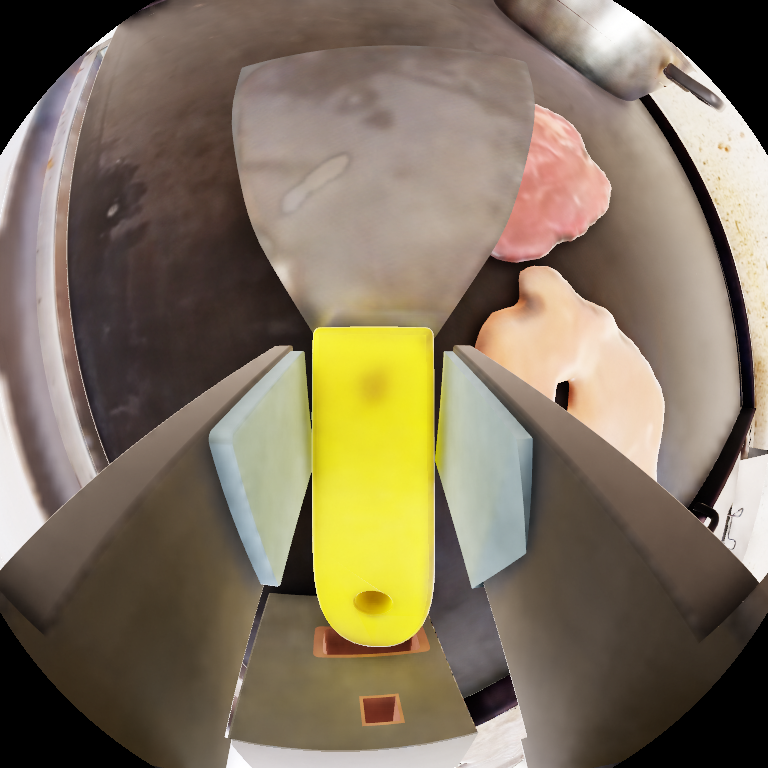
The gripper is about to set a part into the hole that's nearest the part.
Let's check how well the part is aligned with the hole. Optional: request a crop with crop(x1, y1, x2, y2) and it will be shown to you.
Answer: crop(220, 290, 650, 720)
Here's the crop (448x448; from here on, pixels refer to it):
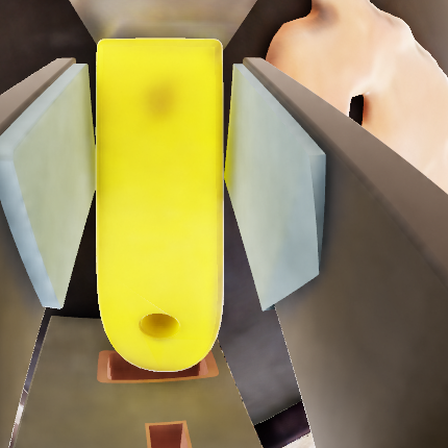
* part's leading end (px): (162, 359)
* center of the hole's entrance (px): (157, 365)
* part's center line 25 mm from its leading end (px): (161, 311)
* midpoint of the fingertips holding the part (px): (159, 124)
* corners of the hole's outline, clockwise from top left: (108, 353), (201, 348), (209, 374), (107, 379)
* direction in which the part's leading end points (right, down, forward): [-0.01, 0.99, 0.13]
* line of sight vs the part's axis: 36°
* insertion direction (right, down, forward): [-0.02, 1.00, 0.01]
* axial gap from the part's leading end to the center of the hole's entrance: 4 mm
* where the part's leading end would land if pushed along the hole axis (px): (162, 367)
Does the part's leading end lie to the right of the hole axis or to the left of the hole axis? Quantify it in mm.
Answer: 2 mm right
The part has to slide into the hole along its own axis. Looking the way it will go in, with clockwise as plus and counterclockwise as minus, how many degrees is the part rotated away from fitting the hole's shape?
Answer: +10°
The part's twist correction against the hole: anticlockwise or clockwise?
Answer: The twist correction is anticlockwise.
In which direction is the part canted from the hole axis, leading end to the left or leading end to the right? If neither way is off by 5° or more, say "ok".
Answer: ok
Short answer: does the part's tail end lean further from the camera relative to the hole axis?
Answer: no
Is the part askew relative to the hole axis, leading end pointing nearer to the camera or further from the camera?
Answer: further
